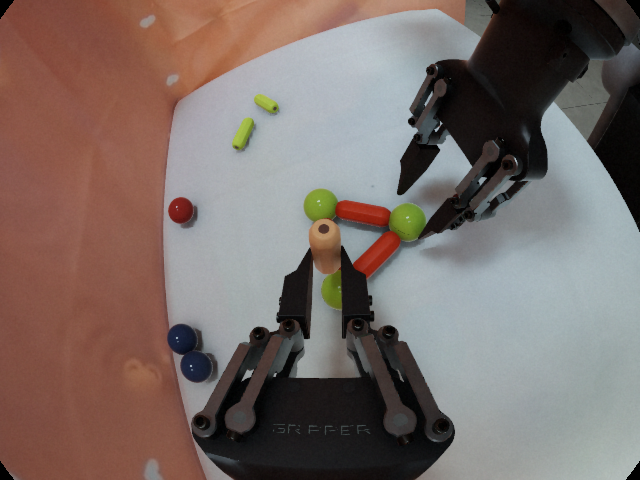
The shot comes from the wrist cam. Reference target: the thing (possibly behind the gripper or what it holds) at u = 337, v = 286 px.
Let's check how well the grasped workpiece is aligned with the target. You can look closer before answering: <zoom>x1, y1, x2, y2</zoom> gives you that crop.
<zoom>280, 220, 380, 320</zoom>
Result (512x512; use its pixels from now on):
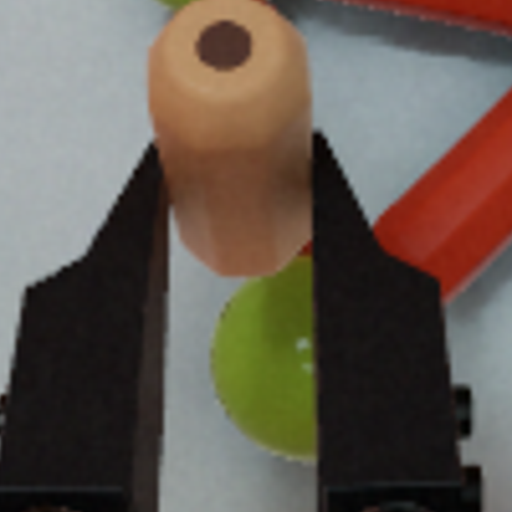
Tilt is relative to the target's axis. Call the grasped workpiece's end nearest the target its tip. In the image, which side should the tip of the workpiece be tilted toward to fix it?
Right
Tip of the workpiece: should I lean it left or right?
Right.
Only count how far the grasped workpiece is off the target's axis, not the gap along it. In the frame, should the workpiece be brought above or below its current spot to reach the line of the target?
Below
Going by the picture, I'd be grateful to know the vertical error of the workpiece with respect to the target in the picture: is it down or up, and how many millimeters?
Up, 6.2 mm
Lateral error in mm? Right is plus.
-5.4 mm
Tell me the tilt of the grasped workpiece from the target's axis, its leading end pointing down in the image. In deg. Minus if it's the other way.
8
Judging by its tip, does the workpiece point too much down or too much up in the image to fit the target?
down
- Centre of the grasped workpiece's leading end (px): x=254, y=298
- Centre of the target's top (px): x=293, y=340
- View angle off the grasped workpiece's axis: 20°
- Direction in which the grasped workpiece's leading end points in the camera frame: [0.08, 0.47, 0.88]
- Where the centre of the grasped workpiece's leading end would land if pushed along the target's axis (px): x=259, y=302
